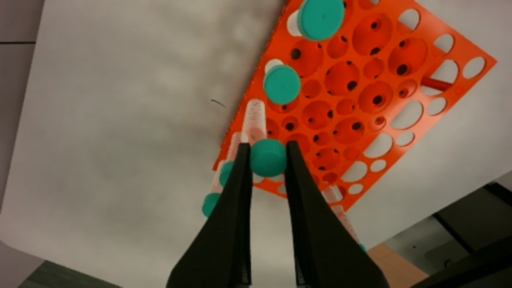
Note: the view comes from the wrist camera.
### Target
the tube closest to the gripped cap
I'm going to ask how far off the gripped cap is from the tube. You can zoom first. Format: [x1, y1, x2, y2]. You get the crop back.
[210, 90, 310, 190]
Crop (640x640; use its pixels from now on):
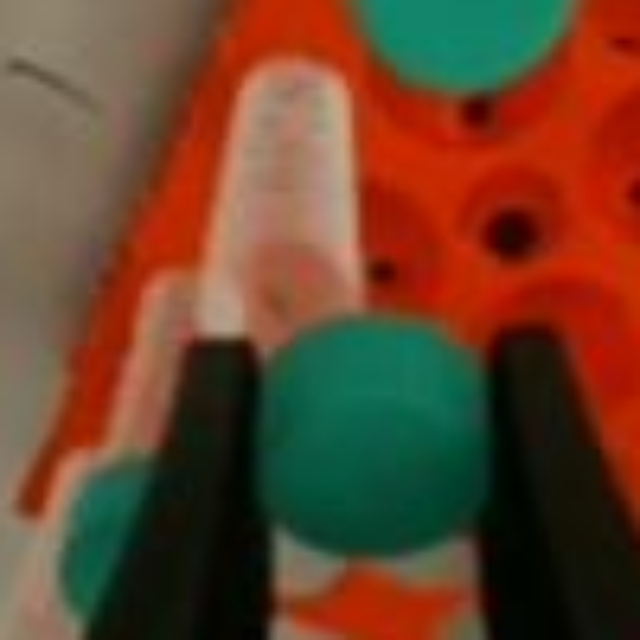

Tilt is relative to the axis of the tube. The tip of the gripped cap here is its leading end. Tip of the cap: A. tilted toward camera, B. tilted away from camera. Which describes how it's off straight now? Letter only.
A

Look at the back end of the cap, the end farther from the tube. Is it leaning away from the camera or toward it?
Away

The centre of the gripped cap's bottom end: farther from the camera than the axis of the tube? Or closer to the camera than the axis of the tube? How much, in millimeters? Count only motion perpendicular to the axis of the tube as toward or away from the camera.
farther, 2 mm

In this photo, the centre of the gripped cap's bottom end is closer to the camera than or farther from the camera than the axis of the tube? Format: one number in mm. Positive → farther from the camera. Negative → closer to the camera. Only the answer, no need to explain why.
2

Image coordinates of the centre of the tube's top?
(278, 311)

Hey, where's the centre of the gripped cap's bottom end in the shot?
(370, 401)

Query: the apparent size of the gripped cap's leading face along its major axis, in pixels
234 px

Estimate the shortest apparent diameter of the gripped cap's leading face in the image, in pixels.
175 px

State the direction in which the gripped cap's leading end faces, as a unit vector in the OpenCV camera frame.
[0.02, -0.63, 0.78]

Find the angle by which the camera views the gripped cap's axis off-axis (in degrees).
42 deg

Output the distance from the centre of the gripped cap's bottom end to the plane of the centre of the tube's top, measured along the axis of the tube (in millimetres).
14 mm

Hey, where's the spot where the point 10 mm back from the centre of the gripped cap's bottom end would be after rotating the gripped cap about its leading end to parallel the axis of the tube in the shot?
(374, 464)
